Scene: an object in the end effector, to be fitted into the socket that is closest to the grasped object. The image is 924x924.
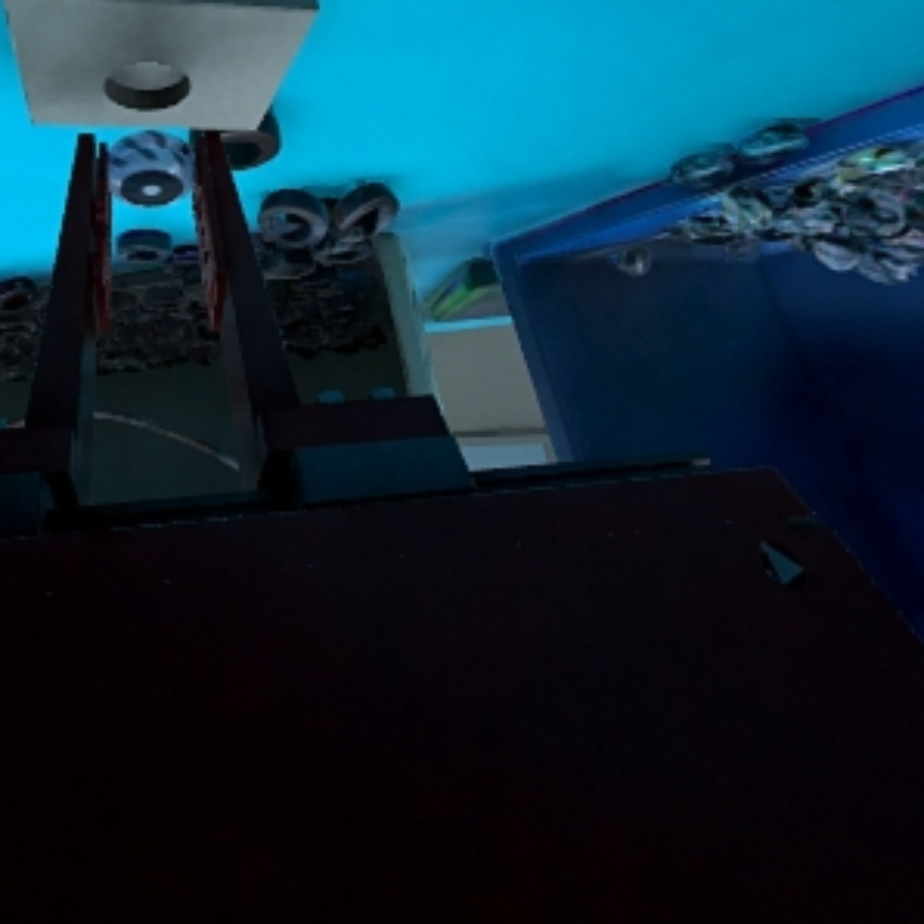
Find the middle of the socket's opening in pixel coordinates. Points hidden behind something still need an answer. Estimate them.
(147, 88)
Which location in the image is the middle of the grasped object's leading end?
(149, 151)
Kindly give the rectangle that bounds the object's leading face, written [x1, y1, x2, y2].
[110, 126, 188, 174]
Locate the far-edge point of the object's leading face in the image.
(150, 174)
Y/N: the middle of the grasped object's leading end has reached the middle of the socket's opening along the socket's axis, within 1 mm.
no
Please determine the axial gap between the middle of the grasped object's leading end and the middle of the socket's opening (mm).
20.6
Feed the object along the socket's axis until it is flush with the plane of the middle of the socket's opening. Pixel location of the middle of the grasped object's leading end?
(148, 83)
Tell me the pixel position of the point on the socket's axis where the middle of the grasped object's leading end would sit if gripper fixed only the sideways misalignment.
(149, 155)
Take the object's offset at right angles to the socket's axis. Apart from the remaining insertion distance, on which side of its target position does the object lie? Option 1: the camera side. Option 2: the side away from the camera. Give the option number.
1
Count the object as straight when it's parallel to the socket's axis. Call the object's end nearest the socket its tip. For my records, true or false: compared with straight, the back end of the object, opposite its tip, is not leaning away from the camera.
True
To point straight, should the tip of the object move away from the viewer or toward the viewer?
toward
